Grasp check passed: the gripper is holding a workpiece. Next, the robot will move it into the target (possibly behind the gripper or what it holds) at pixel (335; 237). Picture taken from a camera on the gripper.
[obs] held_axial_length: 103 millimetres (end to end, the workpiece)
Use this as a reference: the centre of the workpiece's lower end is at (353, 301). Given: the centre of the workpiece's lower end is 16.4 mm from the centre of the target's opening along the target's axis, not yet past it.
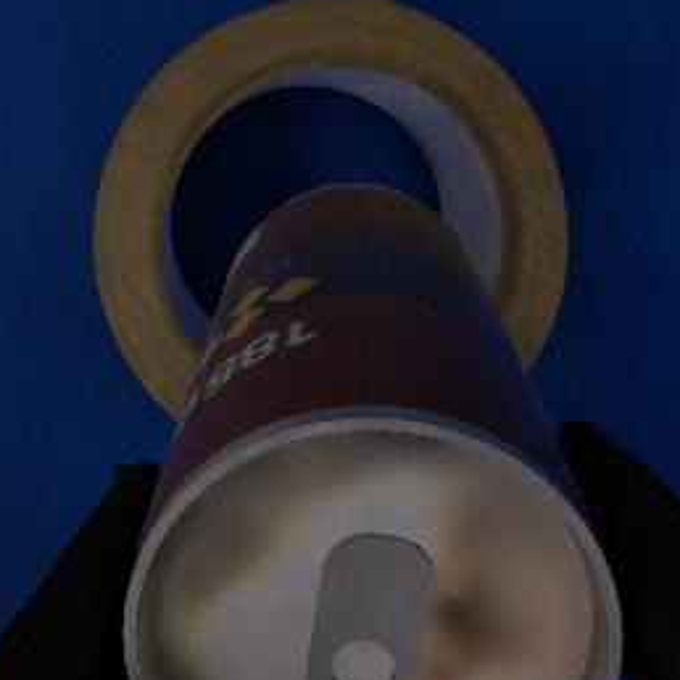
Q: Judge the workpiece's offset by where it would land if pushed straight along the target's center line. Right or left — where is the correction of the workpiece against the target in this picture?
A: Left
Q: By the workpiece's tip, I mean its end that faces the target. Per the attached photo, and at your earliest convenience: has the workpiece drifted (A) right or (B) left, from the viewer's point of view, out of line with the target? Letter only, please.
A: A
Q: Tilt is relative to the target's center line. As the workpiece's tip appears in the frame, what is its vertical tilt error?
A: Tip tilted up
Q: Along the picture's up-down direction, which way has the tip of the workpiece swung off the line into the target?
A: Upward
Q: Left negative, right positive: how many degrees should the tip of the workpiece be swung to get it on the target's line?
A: -8°
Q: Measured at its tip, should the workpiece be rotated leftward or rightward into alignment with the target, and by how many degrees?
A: Leftward, 8°
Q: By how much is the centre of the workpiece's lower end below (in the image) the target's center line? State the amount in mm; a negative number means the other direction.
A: 12
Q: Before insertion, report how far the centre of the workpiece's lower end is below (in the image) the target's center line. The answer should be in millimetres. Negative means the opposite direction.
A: 12
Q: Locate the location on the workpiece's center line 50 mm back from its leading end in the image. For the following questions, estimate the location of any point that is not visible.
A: (359, 412)
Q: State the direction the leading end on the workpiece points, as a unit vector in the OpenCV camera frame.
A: [0.03, -0.21, 0.98]
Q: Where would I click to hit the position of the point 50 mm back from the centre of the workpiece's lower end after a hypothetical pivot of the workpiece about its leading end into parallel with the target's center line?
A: (406, 350)
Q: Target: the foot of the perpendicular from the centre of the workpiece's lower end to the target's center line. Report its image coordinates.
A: (346, 244)
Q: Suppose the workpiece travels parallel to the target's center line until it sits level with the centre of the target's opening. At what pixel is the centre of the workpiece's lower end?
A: (341, 290)
